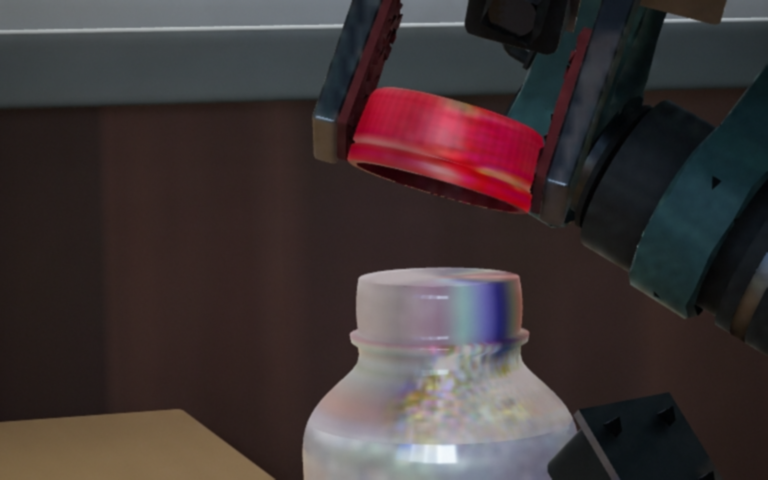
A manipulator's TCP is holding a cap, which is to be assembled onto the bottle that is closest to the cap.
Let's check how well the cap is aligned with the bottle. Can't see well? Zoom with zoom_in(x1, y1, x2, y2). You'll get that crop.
zoom_in(290, 40, 590, 340)
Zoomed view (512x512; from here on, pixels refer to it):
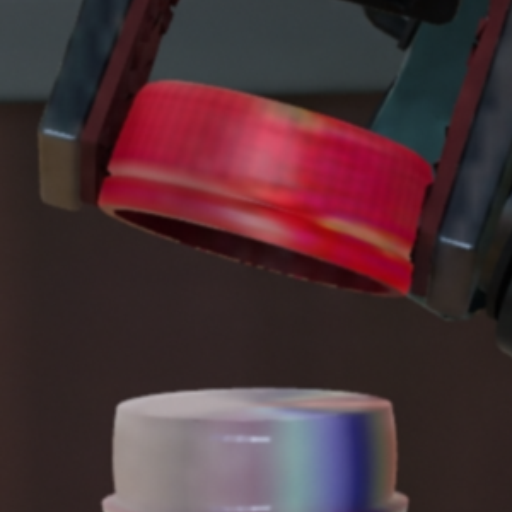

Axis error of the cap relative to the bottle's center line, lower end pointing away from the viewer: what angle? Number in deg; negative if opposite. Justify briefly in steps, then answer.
If it were straight, the cap would be seen about 85° from end-on
It's seen about 95° from end-on
Its rear end leans 95 - 85 = 10° away from the viewer, so its lower end points toward the viewer
Answer: -10

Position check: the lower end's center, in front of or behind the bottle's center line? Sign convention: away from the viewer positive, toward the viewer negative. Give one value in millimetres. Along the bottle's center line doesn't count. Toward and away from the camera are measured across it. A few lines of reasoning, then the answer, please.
Lower end at (251, 251), bottle at (253, 405)
Gap along the axis ≈ 20.3 mm
Pushed straight on, it lands at (253, 410)
Its miss has a component of 5.0 px toward the viewer
Scale that way ≈ 0.98 px/mm
Offset = 5.0 / 0.98 = 5.1 mm
Answer: -5.1

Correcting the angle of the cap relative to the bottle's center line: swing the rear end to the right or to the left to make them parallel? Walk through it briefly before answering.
Lower end at (251, 251)
10 mm back along its center line: (273, 176)
If it were straight, that would be at (250, 173)
The difference has a component of 22.7 px to the right
At about 7.85 px/mm, that's 22.7 / 7.85 = 2.9 mm
Its rear end leans asin(2.9 / 10) = 17° that way, so its lower end points to the left
Answer: left
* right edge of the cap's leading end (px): (407, 296)
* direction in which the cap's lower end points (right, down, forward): [-0.28, 0.96, -0.06]
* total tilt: 19°
